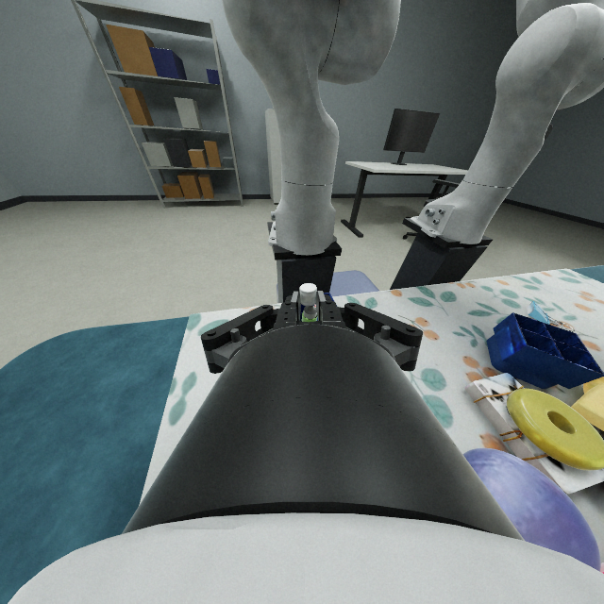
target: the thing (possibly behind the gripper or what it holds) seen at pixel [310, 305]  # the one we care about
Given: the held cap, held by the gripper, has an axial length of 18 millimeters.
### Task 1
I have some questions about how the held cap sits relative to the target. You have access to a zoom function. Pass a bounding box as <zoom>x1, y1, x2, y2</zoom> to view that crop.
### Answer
<zoom>240, 240, 340, 340</zoom>
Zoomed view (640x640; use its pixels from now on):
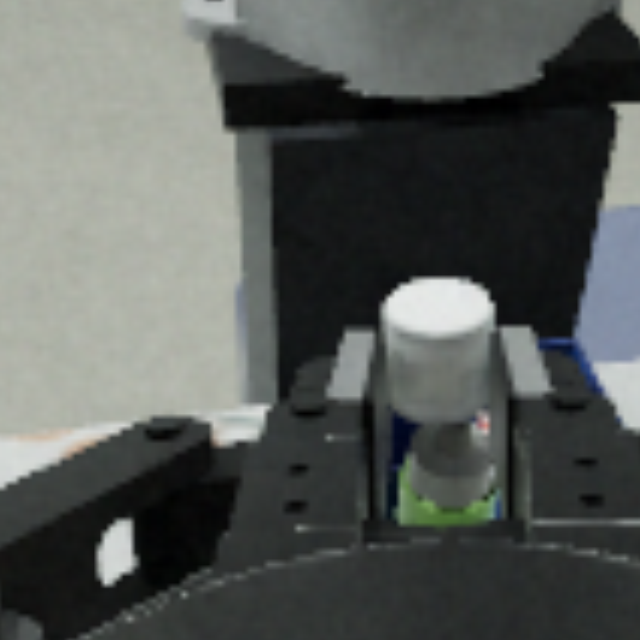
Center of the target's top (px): (456, 422)
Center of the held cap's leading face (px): (439, 395)
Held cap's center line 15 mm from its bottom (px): (438, 320)
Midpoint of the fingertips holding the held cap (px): (438, 398)
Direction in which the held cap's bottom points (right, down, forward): [0.04, 0.82, 0.57]
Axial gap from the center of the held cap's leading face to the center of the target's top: 4.3 mm
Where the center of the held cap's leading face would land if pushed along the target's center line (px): (437, 413)
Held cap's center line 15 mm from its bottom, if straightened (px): (446, 328)

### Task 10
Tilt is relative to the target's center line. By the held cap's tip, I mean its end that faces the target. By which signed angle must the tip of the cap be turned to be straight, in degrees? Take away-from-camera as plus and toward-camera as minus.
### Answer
+8°

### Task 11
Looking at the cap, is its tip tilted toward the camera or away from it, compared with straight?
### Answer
toward

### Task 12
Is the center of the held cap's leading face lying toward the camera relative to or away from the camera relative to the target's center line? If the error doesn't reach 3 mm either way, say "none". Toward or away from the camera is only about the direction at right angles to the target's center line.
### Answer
none

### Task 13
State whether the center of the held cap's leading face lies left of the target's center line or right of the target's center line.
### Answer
Left

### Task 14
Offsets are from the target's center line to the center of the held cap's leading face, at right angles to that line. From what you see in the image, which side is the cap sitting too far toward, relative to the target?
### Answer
The left

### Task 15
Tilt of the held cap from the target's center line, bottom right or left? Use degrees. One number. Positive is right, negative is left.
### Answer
6

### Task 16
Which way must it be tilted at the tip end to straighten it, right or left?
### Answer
left
